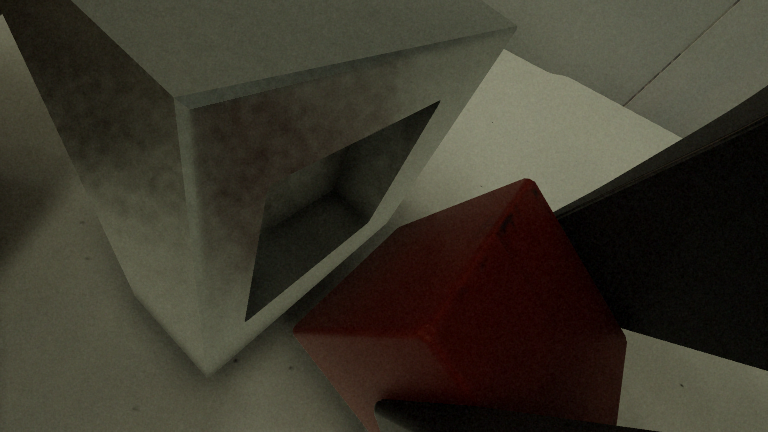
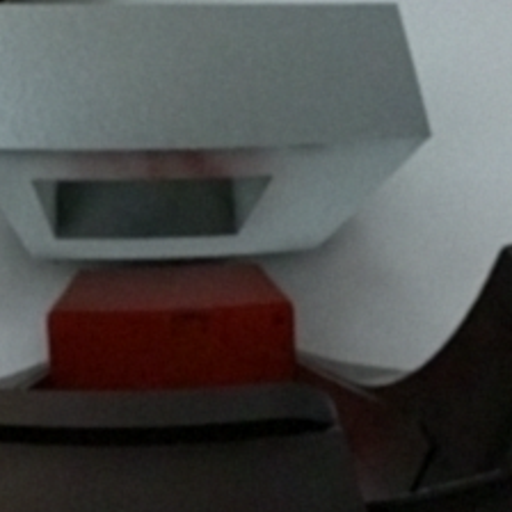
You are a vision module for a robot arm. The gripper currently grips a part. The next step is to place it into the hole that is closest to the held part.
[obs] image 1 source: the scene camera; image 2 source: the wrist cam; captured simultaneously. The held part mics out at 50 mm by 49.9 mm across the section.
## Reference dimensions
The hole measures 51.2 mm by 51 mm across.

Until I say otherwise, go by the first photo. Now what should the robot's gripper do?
Tilt the part's rear end 13° toward the top of the picture and 18° to the near side, pivoting on its leading end. Twist it 4° clockwise, as seen from its rear end. Shift the part 2.7 mm toward the bottom of the picture and 2.9 mm to the near side. Then slide it straight in.
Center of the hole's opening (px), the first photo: (342, 212)
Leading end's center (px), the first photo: (405, 255)
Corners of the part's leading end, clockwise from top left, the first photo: (288, 330), (398, 226), (532, 173), (423, 333)
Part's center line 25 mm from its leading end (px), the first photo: (459, 334)
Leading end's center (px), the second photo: (168, 285)
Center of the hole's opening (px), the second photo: (149, 213)
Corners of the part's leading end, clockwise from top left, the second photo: (76, 269), (259, 261), (295, 302), (44, 312)
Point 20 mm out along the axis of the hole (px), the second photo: (152, 293)
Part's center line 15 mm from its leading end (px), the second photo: (171, 345)
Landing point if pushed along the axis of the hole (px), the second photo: (165, 213)
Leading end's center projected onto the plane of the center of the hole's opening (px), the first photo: (351, 206)

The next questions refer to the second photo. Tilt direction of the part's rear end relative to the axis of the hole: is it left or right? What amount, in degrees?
0°

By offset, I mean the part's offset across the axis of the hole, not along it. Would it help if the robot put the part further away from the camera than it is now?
No

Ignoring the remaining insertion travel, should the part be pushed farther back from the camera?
No.
